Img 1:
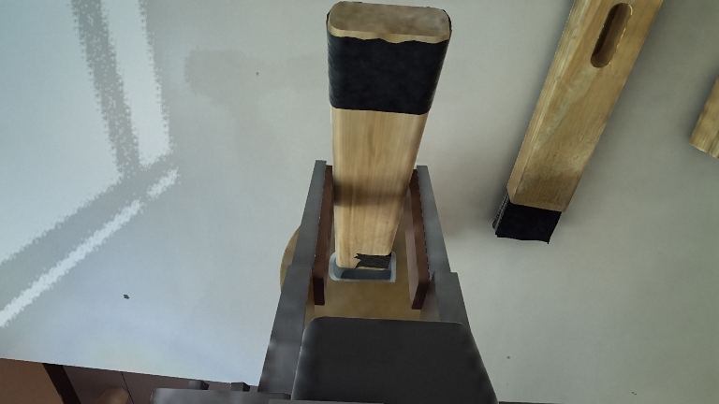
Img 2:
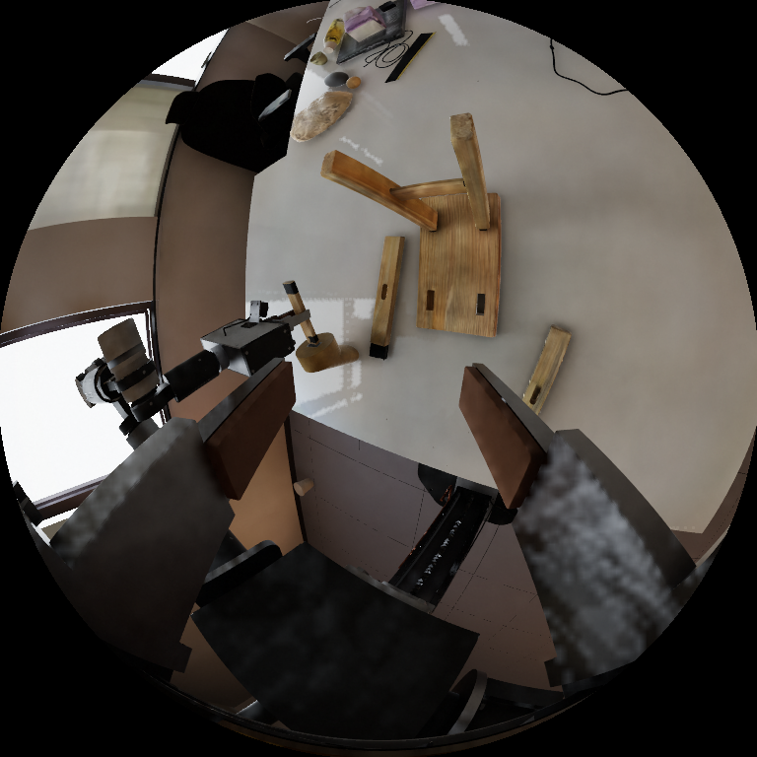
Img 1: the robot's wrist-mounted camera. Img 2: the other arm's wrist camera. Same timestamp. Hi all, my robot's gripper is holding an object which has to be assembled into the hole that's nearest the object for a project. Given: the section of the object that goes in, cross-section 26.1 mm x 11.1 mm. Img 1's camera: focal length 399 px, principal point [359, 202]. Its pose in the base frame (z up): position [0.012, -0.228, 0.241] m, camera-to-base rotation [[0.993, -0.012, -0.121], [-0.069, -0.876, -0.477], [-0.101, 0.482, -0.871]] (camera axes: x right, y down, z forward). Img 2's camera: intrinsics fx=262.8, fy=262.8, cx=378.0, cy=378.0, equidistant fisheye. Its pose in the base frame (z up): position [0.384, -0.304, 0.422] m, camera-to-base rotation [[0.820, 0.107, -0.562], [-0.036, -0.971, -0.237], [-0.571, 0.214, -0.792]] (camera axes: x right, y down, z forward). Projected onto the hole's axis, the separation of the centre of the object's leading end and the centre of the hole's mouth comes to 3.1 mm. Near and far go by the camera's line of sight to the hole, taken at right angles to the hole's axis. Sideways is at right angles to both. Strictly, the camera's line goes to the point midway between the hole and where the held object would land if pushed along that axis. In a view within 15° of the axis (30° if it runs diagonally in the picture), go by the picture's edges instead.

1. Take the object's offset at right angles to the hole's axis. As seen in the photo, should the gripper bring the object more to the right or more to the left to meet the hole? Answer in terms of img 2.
It should bring it more to the left.

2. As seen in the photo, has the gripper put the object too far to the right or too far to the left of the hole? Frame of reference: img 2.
It has put it too far to the right.

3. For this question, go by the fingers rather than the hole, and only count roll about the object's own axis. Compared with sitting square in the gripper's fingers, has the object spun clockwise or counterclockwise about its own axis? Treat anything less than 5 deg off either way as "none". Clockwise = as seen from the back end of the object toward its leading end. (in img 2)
none

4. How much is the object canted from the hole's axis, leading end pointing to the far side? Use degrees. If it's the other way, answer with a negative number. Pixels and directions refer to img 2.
8

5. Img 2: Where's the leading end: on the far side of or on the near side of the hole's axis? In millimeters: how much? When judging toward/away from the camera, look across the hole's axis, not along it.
1 mm to the far side

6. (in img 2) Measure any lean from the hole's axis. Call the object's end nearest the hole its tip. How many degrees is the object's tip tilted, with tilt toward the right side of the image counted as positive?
-3°

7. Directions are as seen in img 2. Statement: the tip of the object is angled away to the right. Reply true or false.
false

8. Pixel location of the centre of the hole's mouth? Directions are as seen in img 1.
[362, 265]

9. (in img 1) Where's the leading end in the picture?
[361, 260]

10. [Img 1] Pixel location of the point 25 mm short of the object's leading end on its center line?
[364, 239]

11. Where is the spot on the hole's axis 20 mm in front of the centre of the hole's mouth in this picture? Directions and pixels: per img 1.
[358, 248]

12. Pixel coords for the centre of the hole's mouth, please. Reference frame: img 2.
[314, 344]

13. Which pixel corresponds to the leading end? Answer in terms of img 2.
[313, 342]

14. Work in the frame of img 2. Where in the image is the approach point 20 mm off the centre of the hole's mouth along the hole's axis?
[309, 336]

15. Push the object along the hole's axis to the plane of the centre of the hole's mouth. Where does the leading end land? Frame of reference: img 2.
[314, 344]

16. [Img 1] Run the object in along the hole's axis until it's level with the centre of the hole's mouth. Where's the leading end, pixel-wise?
[362, 262]

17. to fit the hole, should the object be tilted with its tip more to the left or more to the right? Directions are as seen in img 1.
right

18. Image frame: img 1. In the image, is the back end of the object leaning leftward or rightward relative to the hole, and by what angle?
Rightward, 7°
